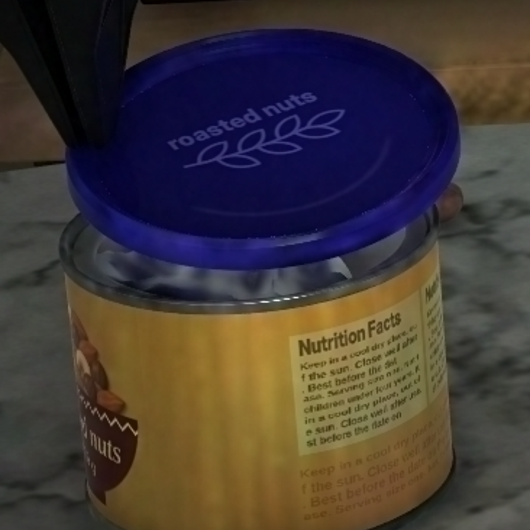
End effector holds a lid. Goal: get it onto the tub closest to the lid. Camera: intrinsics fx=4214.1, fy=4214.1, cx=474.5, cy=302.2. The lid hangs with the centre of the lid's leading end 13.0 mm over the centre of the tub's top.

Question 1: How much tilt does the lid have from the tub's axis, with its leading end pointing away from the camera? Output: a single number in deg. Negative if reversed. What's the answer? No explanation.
13
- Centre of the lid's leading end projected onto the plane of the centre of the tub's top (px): (268, 212)
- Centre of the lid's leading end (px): (264, 158)
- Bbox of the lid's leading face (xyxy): [67, 52, 461, 272]
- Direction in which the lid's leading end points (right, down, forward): [0.05, 0.81, 0.59]
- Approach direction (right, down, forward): [0.06, 0.92, 0.39]
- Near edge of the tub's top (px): (255, 301)
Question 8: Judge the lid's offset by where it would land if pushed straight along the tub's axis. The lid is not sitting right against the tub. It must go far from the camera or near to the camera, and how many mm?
Near to the camera, by 8 mm.
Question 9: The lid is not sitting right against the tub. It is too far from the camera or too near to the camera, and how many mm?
Too far from the camera, by 8 mm.
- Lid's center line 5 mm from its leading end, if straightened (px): (262, 137)
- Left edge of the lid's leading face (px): (66, 176)
